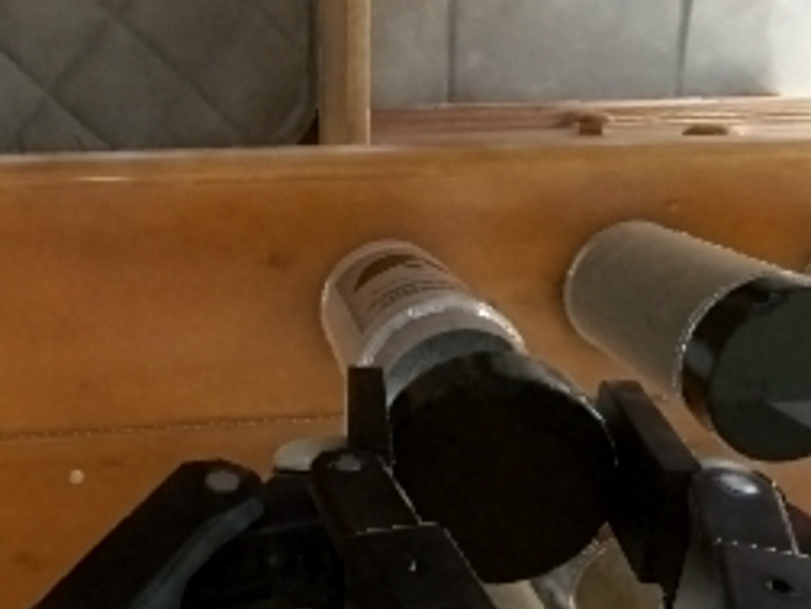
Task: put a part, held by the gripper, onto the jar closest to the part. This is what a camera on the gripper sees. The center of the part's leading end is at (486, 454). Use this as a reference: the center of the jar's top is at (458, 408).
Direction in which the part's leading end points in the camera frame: [0.05, -0.40, 0.91]
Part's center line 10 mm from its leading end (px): (494, 481)
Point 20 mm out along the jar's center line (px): (484, 445)

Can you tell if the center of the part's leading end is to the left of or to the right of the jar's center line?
Left

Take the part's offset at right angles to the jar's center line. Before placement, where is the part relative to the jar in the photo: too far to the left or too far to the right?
It's too far to the left.
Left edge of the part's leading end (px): (373, 451)
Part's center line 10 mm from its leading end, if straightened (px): (502, 478)
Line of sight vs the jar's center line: 28°

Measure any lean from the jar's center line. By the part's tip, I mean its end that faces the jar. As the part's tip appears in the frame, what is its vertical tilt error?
Tip tilted up

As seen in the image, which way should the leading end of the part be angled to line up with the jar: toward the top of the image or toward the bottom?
bottom

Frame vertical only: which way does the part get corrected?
Toward the bottom

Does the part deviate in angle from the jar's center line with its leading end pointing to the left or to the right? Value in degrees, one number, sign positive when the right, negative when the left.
8

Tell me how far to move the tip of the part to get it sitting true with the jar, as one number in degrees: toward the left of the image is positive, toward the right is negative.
8°
